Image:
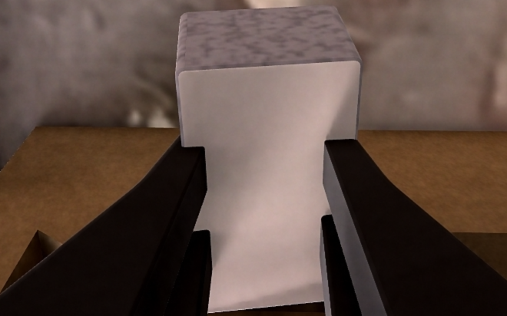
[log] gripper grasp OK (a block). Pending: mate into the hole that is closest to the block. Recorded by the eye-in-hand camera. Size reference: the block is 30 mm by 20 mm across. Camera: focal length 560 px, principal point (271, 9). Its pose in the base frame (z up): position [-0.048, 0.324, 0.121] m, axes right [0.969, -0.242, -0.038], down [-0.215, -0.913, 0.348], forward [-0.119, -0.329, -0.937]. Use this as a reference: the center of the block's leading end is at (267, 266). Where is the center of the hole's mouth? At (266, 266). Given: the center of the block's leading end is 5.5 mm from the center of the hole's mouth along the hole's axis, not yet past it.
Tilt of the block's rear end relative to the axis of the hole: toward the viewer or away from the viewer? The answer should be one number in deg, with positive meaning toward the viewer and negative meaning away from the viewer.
6
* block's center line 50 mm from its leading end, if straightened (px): (263, 58)

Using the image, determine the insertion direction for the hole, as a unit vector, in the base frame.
[-0.23, -0.97, 0.00]

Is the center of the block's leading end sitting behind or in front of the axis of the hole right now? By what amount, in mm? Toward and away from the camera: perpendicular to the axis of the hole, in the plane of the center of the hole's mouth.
in front, 5 mm

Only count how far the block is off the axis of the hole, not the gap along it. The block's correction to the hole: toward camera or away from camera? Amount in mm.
Away from camera, 5 mm.

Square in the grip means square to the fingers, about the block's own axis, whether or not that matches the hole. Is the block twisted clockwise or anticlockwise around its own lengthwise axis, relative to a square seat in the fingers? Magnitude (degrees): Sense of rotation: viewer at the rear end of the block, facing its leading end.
anticlockwise, 6°

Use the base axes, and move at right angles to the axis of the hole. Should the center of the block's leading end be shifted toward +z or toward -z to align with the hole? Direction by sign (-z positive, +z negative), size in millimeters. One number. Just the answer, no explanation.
5

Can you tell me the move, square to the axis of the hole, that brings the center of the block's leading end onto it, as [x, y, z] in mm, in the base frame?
[-0.5, 0.1, -5.3]
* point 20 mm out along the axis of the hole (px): (265, 195)
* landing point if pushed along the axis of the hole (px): (267, 285)
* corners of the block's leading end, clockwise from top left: (198, 235), (325, 224), (344, 300), (197, 315)

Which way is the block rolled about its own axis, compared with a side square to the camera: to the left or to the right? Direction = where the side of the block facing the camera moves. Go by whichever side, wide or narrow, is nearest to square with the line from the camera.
right

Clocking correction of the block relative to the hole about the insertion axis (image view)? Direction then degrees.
CW 8 deg

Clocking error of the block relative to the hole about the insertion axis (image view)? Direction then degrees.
CCW 8 deg
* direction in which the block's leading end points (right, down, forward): [0.00, 0.90, 0.44]
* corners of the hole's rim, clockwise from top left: (200, 227), (336, 230), (345, 313), (183, 309)
